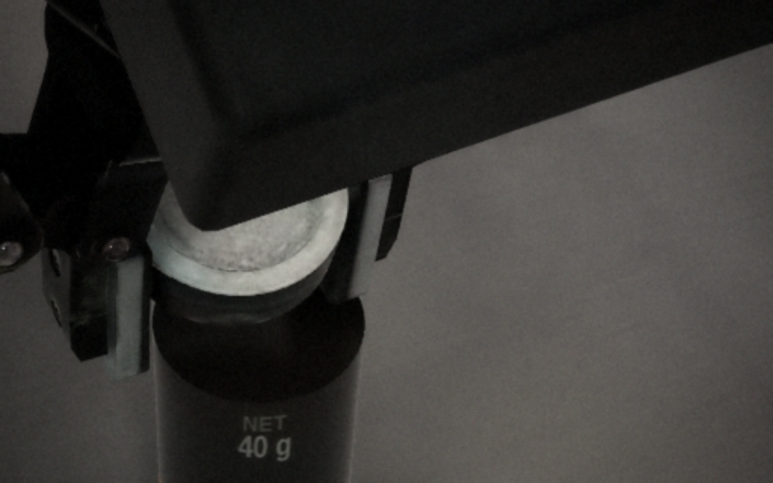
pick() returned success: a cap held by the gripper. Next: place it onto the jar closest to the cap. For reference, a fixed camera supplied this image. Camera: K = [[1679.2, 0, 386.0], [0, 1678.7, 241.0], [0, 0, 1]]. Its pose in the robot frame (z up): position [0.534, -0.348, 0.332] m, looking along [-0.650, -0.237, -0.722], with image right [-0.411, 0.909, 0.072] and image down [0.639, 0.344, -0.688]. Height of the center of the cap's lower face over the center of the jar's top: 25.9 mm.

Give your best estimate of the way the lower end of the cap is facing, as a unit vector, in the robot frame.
[-0.18, -0.24, -0.96]
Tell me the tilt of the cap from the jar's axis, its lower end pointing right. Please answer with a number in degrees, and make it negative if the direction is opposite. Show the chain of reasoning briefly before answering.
Lower end at (224, 223)
10 mm back along its center line: (231, 195)
If it were straight, that would be at (224, 183)
The difference has a component of 7.6 px right
At about 5.79 px/mm, that's 7.6 / 5.79 = 1.3 mm
Its back end leans asin(1.3 / 10) = 7° that way, so its lower end points left
Final answer: -7
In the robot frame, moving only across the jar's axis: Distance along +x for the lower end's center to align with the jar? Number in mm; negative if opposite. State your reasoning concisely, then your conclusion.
Move right ≈ 6.7 mm, along [-0.46, 0.89, 0.00]
Move farther from the camera ≈ -0.1 mm, along [-0.89, -0.46, 0.00]
x: 6.7 × -0.46 + -0.1 × -0.89 = -3.0 mm
Final answer: -3.0
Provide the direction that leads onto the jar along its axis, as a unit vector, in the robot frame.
[0.00, 0.00, -1.00]
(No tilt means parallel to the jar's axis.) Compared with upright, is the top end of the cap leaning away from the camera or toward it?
toward
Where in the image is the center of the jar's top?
(259, 319)
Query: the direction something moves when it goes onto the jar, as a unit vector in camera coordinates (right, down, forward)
[-0.07, 0.69, 0.72]
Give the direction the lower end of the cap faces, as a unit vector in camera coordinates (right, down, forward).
[-0.21, 0.46, 0.86]
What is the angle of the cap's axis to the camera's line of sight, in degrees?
29°
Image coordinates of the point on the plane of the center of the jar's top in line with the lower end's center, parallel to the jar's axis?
(223, 318)
